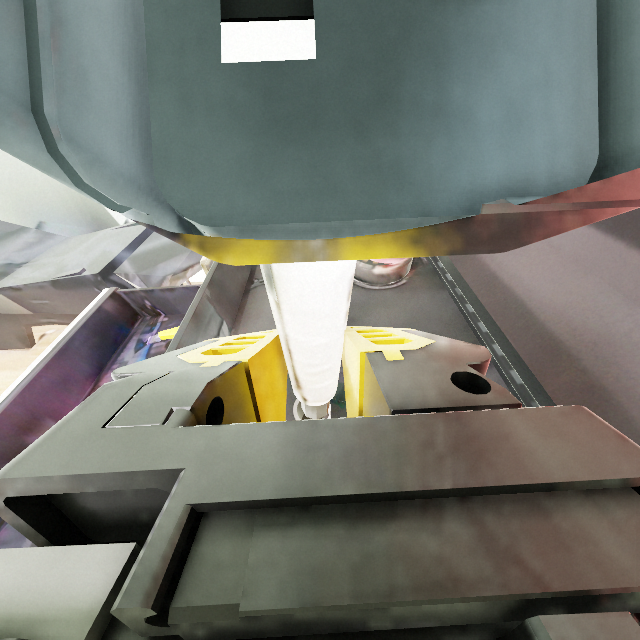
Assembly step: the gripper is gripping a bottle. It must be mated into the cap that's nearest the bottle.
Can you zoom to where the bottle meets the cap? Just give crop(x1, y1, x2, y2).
crop(260, 350, 370, 460)
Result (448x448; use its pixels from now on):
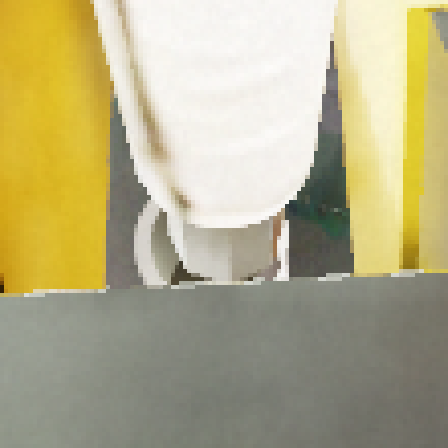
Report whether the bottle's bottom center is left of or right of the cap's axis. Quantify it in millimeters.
2.6 mm right
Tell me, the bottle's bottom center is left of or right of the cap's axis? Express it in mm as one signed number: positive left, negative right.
-2.6
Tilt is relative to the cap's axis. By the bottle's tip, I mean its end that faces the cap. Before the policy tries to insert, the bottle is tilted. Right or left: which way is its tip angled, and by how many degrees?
Left, 4 degrees
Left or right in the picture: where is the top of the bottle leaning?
Right
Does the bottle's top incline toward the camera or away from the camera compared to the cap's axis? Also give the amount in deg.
5 degrees away
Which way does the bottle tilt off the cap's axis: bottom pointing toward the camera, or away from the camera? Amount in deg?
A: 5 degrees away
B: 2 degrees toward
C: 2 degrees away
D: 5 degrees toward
D
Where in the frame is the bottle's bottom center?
[227, 228]
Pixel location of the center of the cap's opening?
[211, 237]
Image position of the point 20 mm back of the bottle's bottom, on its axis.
[223, 157]
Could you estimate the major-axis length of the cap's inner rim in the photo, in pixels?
126
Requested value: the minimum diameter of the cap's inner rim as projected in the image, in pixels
119
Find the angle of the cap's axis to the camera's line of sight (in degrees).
22
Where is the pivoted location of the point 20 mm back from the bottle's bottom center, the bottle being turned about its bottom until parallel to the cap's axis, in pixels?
[215, 171]
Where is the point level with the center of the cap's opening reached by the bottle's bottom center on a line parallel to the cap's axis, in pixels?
[228, 234]
